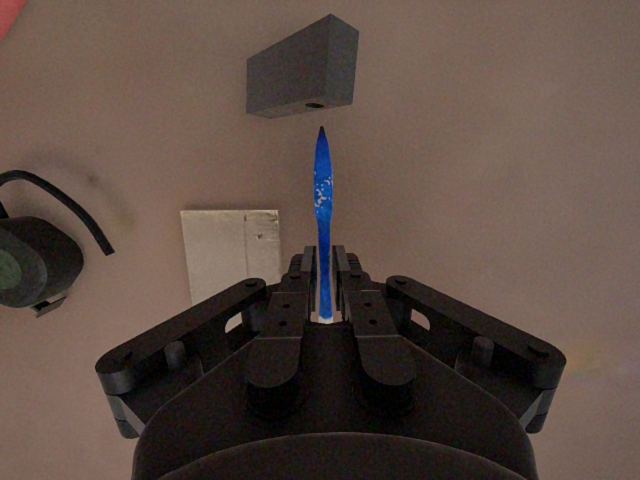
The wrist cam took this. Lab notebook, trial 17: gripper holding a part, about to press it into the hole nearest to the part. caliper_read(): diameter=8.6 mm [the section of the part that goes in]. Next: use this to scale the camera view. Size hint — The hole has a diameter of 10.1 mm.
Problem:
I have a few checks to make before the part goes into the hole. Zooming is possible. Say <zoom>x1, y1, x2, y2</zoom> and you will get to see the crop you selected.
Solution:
<zoom>250, 70, 380, 200</zoom>
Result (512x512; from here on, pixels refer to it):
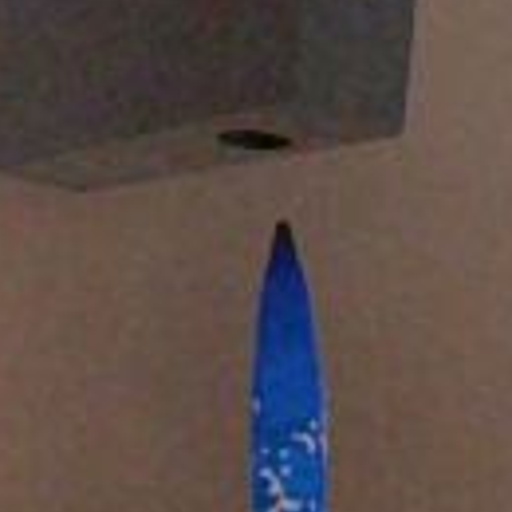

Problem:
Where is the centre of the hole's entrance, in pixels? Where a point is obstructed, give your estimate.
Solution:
(254, 140)

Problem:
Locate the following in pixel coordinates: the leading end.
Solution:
(282, 220)

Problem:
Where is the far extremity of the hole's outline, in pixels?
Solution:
(254, 149)

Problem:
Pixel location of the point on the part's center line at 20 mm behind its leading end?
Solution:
(285, 374)

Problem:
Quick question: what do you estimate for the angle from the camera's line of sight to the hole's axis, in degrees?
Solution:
77

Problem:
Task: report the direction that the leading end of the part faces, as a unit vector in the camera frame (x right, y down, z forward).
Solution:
[-0.02, -0.97, -0.25]

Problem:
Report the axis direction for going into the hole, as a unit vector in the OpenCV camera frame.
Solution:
[0.07, -0.97, -0.24]

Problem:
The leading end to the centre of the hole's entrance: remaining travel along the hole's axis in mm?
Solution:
10 mm

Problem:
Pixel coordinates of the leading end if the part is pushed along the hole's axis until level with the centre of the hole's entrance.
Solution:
(288, 140)

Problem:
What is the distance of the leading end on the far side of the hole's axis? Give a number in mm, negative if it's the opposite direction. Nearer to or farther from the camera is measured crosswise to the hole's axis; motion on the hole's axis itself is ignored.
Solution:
-2

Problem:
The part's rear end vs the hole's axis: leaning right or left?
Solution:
right

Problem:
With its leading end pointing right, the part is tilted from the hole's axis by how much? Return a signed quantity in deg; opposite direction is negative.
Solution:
-5

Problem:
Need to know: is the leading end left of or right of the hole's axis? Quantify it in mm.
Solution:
5 mm right

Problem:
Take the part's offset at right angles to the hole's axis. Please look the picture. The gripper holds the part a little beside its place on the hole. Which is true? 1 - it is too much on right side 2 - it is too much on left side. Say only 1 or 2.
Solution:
1
